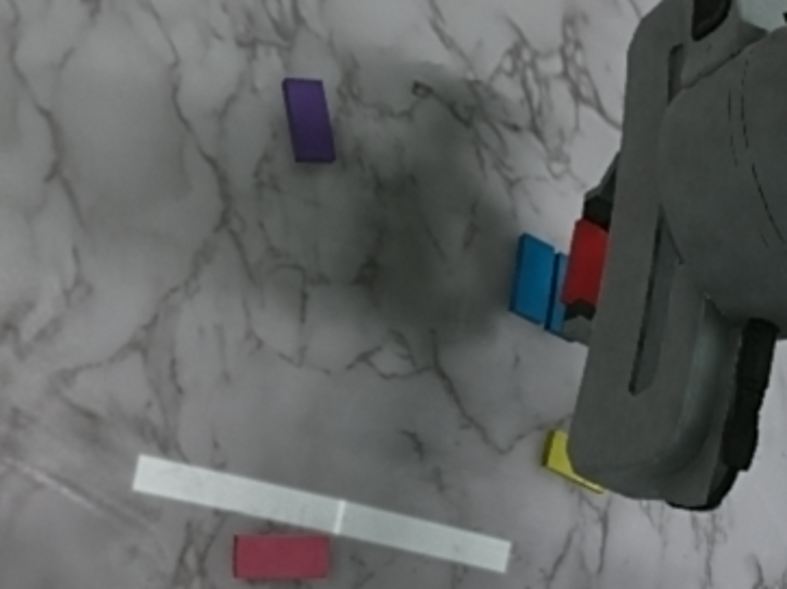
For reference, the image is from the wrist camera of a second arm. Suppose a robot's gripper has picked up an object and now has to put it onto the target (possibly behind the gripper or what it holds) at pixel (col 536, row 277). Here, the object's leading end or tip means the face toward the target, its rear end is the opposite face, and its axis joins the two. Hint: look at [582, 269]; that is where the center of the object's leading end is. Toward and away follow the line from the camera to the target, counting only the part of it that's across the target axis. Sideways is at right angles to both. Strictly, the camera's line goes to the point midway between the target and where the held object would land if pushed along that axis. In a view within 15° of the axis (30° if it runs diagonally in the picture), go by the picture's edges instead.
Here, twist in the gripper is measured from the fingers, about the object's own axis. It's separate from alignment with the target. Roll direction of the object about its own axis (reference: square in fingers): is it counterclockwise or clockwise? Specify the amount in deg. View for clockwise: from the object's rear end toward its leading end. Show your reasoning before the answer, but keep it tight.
Across its leading end, its midline runs from [573, 312] to [590, 228]
Square in the fingers, that would run from [574, 312] to [589, 228]
So it's rolled about 2° clockwise
=> clockwise, 2°
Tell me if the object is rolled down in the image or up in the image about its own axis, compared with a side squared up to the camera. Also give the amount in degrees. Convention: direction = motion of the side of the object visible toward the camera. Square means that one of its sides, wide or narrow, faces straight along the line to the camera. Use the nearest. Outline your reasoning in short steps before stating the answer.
Across its leading end, its midline runs from [573, 312] to [590, 228]
Square to the camera, that would run from [593, 315] to [569, 224]
So it's rolled about 35° up in the image
=> up, 35°
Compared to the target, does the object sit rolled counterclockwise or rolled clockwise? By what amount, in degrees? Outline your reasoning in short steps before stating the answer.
Across its leading end, its midline runs from [573, 312] to [590, 228]
Matched to the target, that would run from [574, 312] to [588, 228]
So it's rolled about 3° clockwise
=> clockwise, 3°
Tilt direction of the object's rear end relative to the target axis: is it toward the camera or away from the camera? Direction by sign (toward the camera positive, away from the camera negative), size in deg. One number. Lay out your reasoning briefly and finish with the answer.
If it were straight, the object would be seen about 42° from end-on
It's seen about 40° from end-on
Its rear end leans 42 - 40 = 2° toward the camera, so its leading end points away from the camera
=> 2
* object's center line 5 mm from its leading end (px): [588, 268]
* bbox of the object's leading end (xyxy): [557, 219, 604, 320]
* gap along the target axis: 37.0 mm
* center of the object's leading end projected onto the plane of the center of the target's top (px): [538, 285]
